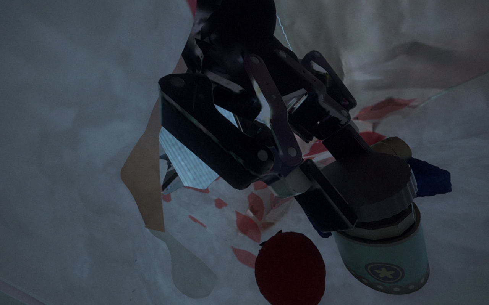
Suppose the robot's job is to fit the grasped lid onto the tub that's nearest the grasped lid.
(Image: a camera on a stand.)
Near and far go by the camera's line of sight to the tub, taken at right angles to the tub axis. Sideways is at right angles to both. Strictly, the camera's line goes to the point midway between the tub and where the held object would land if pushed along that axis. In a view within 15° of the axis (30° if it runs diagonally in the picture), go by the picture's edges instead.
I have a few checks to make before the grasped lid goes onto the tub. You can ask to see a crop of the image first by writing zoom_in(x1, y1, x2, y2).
zoom_in(320, 130, 470, 280)
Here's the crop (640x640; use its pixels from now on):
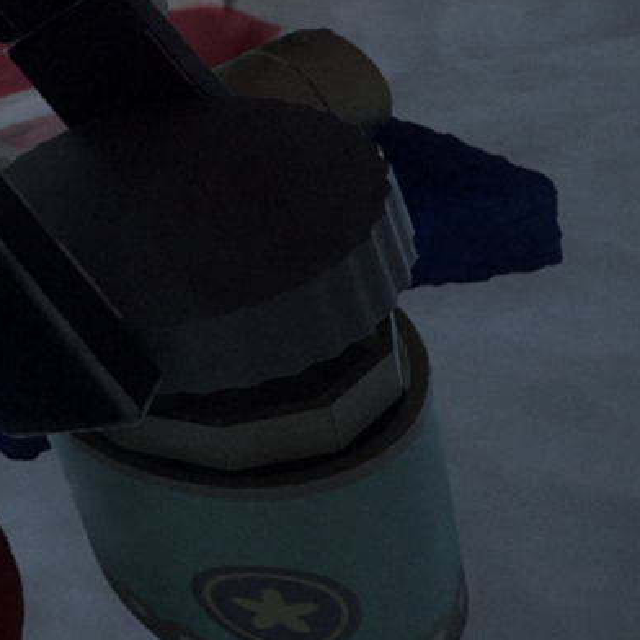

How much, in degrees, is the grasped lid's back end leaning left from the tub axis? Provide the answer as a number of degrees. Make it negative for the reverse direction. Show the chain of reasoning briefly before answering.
Leading end at (166, 253)
10 mm back along its center line: (139, 195)
If it were straight, that would be at (149, 194)
The difference has a component of 9.5 px left
At about 8.83 px/mm, that's 9.5 / 8.83 = 1.1 mm
Its back end leans asin(1.1 / 10) = 6° that way, so its leading end points right
=> 6

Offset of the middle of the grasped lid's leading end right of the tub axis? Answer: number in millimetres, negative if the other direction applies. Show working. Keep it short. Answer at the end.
Leading end at (166, 253), tub at (183, 298)
Gap along the axis ≈ 7.7 mm
Pushed straight on, it lands at (178, 296)
Its miss has a component of 3.7 px left
Scale that way ≈ 8.55 px/mm
Offset = 3.7 / 8.55 = 0.4 mm
=> -0.4

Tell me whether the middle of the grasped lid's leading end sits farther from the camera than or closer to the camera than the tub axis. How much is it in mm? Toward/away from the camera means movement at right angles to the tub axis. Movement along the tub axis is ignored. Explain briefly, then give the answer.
Leading end at (166, 253), tub at (183, 298)
Gap along the axis ≈ 7.7 mm
Pushed straight on, it lands at (178, 296)
Its miss has a component of 2.3 px farther from the camera
Scale that way ≈ 5.2 px/mm
Offset = 2.3 / 5.2 = 0.4 mm
=> Farther, 0.4 mm

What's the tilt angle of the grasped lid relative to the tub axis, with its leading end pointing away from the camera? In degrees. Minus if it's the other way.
-1
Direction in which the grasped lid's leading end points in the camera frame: [0.51, 0.83, 0.23]
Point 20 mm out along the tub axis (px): (149, 181)
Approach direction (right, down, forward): [0.43, 0.85, 0.30]
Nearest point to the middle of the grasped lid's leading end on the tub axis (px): (170, 255)
